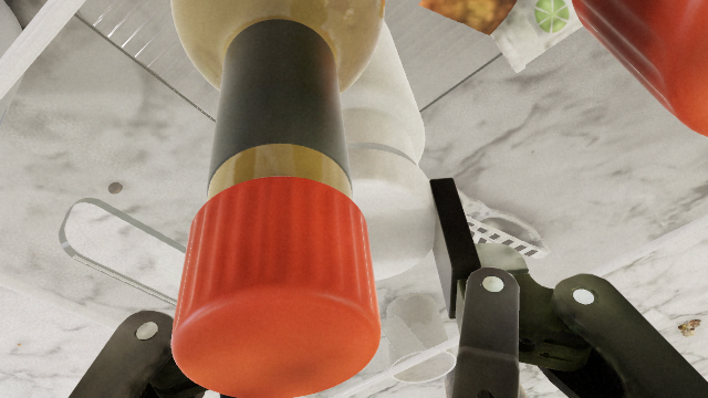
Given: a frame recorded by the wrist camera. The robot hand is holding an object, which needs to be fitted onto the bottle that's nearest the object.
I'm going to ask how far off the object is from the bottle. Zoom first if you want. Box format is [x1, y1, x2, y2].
[260, 60, 520, 320]
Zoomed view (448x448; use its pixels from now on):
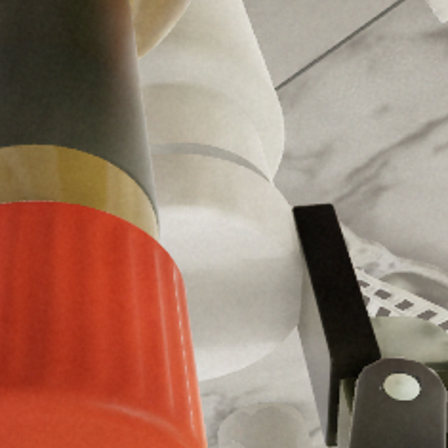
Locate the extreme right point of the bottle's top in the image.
(281, 213)
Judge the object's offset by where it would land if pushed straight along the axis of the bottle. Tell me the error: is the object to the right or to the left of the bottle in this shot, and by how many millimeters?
To the left, 0.9 millimeters
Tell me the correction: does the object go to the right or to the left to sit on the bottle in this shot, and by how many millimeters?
To the right, 0.9 millimeters
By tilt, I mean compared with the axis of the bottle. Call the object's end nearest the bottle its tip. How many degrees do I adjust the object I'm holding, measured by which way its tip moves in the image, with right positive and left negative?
-4°
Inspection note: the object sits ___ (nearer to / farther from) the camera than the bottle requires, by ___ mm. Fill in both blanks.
Farther from, 1.7 mm
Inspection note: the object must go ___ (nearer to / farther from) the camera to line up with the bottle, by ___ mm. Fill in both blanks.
Nearer to, 1.7 mm
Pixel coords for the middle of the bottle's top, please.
(171, 231)
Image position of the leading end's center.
(169, 250)
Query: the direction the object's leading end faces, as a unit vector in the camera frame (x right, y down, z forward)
[-0.05, -0.71, 0.70]
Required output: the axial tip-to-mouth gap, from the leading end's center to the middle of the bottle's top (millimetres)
3.0
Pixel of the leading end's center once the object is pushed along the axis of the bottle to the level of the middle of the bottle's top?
(167, 238)
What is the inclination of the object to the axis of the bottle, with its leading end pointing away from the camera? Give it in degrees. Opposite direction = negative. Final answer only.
-1
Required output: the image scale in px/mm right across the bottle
5.5
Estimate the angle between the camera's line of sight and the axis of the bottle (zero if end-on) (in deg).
44
